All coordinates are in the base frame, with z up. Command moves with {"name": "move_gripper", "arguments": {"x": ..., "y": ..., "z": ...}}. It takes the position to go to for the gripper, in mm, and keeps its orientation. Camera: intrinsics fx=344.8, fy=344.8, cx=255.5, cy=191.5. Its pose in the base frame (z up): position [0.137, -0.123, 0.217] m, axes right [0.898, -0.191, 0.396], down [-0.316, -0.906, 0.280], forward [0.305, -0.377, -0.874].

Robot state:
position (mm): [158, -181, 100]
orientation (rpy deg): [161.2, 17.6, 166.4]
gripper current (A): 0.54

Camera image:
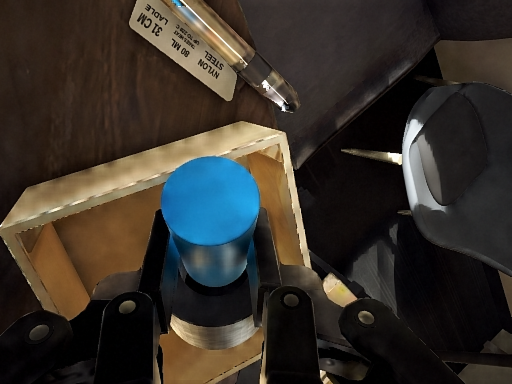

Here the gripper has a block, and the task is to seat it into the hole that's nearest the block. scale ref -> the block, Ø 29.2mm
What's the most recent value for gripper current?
0.54 A
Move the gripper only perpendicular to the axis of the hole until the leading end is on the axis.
{"name": "move_gripper", "arguments": {"x": 158, "y": -181, "z": 100}}
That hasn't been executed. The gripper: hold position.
{"name": "move_gripper", "arguments": {"x": 158, "y": -181, "z": 100}}
